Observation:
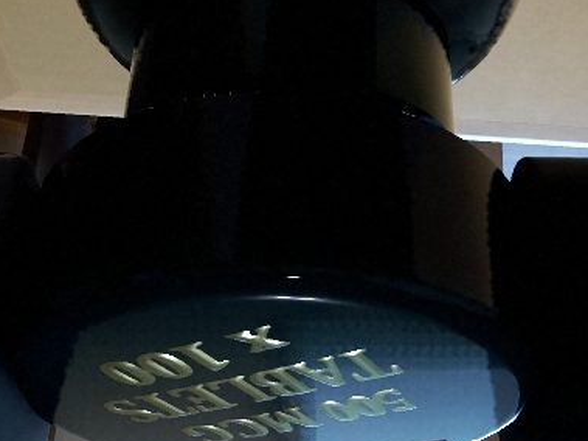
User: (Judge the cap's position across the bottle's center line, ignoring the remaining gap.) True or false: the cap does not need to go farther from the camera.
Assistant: False

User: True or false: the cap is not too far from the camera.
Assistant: True

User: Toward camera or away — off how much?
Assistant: 2.3 mm toward the camera.

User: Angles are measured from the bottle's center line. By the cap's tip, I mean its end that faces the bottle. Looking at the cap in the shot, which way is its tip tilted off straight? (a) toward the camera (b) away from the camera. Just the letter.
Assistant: b

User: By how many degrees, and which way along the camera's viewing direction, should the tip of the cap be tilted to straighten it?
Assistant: 10° toward the camera
